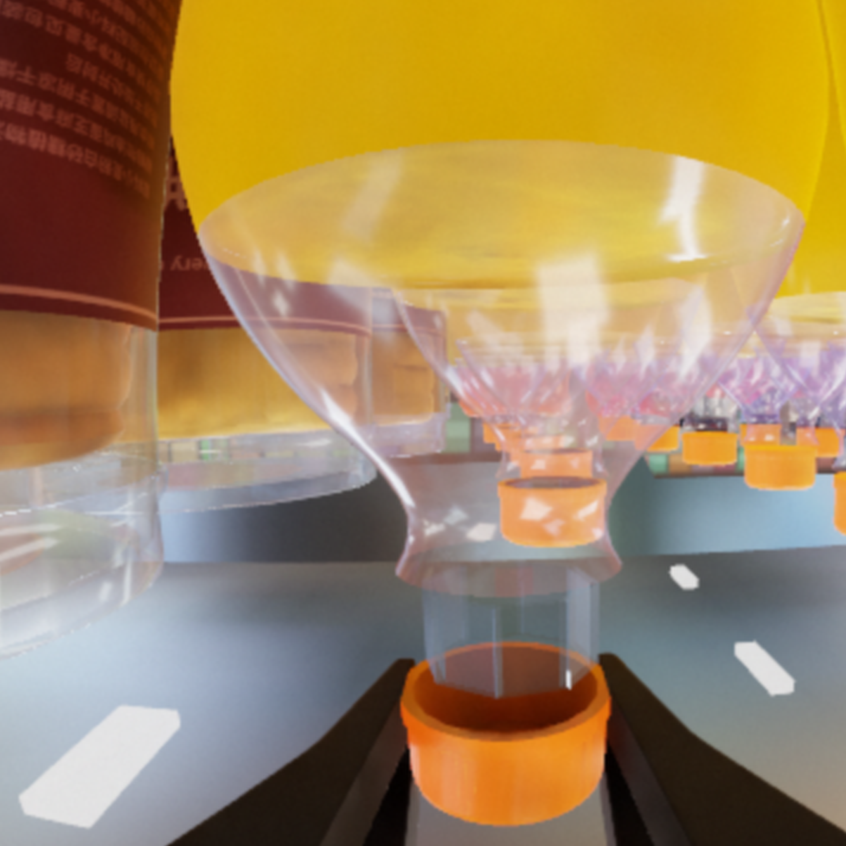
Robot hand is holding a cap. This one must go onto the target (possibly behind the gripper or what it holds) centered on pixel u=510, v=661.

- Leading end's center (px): (505, 685)
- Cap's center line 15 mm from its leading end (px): (507, 766)
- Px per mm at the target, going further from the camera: 2.5
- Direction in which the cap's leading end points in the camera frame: [-0.02, -0.98, -0.19]
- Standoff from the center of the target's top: 0.0028 m
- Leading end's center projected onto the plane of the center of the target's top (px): (504, 667)

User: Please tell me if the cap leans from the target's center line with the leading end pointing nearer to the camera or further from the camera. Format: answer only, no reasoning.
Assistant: Nearer

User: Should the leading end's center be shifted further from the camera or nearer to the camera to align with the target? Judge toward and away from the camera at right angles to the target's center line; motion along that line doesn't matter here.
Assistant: Further

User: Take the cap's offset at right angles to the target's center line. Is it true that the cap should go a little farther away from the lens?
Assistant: Yes

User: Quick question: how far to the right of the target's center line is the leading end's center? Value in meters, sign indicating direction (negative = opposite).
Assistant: -0.0009

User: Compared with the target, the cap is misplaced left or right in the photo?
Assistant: Left
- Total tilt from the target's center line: 4 degrees
